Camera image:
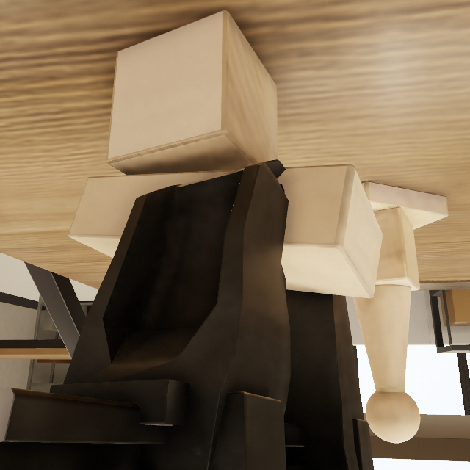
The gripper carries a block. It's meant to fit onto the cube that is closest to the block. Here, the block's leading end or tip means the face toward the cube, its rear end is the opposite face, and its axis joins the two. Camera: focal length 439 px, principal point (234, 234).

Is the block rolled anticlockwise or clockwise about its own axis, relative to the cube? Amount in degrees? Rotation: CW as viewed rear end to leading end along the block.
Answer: 2 degrees anticlockwise
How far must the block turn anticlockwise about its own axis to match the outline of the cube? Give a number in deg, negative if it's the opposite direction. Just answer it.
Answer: -2
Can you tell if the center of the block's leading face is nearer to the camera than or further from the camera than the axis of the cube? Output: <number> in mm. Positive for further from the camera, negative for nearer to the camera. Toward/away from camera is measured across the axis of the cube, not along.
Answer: -5
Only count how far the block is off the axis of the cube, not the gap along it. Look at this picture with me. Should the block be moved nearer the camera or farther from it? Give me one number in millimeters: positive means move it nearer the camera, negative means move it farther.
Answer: -5 mm
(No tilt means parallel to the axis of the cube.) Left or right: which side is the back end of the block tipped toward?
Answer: Left
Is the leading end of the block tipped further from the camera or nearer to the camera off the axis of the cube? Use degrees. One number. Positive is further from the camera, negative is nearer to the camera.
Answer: 1
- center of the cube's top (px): (196, 176)
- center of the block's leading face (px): (230, 203)
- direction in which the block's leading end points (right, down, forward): [0.22, -0.92, 0.32]
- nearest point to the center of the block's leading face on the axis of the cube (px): (195, 211)
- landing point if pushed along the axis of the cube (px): (230, 167)
